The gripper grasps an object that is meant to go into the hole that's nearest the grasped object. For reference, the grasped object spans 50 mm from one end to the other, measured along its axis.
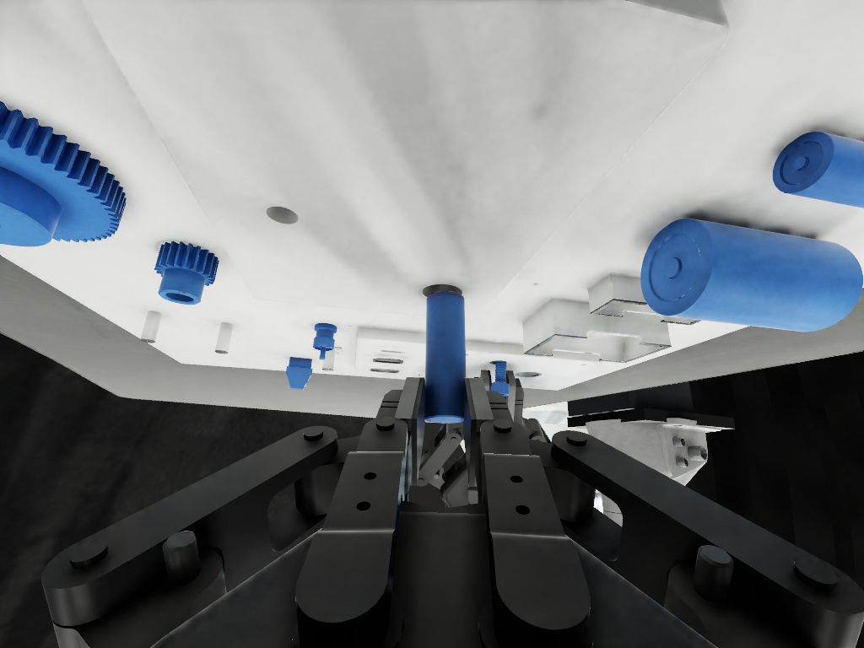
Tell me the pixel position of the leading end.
(445, 298)

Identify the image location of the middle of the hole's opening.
(442, 292)

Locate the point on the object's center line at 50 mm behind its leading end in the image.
(445, 419)

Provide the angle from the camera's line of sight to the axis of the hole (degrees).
67°

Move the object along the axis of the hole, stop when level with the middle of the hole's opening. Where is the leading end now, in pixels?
(445, 292)

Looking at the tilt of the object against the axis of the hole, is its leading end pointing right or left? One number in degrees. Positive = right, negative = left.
-1

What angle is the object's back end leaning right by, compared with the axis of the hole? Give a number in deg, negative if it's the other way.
1

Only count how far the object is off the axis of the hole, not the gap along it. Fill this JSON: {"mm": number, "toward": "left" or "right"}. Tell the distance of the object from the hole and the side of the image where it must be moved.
{"mm": 1.4, "toward": "left"}

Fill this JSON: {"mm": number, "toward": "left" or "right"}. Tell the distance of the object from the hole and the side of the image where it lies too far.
{"mm": 1.4, "toward": "right"}

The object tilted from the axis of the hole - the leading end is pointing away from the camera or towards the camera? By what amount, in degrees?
Away, 3°

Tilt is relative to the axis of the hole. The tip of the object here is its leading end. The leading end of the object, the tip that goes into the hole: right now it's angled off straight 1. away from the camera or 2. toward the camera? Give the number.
1
